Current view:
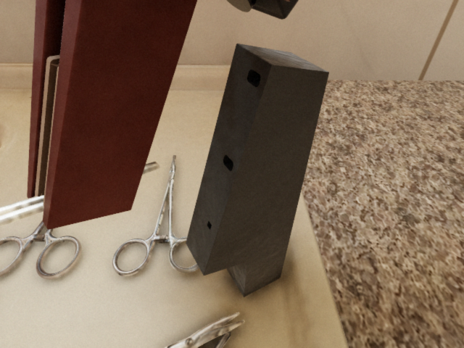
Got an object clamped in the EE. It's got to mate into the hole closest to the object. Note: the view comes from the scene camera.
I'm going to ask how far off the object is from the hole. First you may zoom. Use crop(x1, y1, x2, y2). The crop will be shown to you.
crop(140, 90, 280, 230)
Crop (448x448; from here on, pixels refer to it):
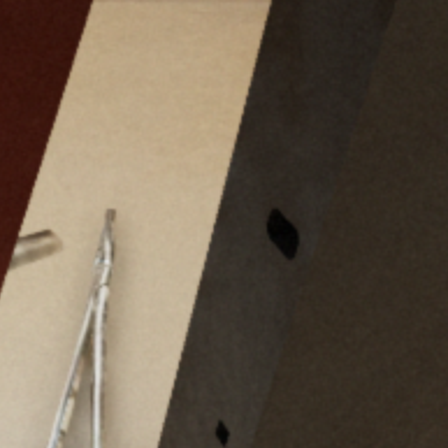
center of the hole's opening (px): [282, 233]
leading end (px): [57, 239]
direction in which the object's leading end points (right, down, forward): [0.70, -0.30, 0.64]
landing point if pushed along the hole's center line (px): [287, 219]
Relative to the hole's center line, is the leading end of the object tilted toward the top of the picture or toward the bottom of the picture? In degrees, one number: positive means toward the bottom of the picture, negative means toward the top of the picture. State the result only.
-12.1
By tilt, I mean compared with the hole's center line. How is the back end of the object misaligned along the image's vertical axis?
Tilted down
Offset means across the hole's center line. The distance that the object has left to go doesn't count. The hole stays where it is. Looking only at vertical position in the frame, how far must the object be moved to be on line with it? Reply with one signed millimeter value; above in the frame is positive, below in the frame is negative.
-1.7 mm
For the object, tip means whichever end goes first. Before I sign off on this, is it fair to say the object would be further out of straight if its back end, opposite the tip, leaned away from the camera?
No
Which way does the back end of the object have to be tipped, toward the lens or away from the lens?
Away from the lens
